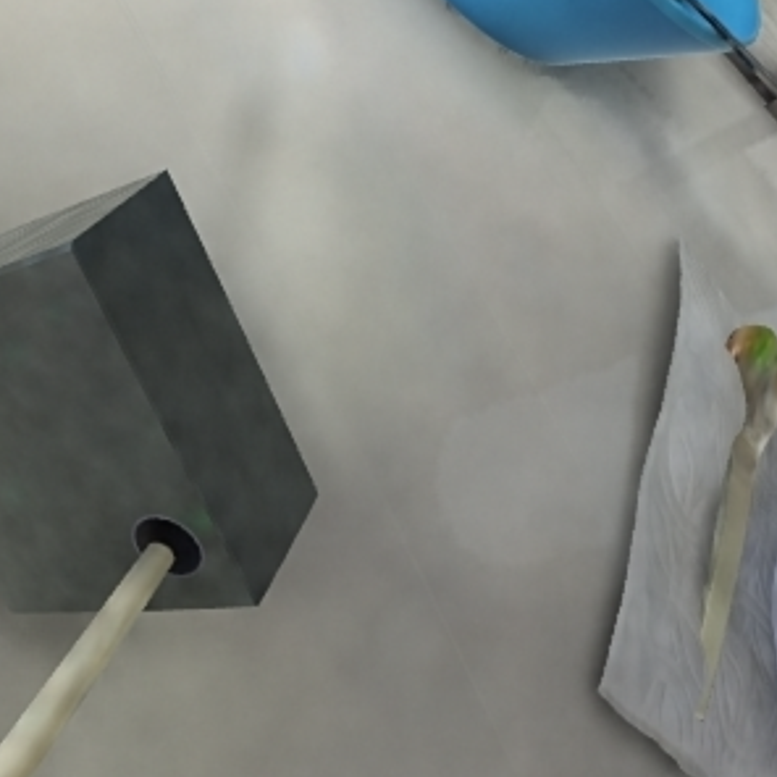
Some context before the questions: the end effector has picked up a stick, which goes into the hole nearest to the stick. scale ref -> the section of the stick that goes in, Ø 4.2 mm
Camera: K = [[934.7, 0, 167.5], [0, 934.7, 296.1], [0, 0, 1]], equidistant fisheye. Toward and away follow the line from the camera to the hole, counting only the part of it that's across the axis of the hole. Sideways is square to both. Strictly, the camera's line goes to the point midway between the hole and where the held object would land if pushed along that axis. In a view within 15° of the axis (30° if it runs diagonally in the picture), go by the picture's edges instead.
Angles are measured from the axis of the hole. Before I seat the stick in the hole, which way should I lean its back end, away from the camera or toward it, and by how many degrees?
Toward the camera, by 11 degrees.

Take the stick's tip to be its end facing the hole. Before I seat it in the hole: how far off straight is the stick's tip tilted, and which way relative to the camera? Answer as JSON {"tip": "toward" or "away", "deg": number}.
{"tip": "toward", "deg": 11}
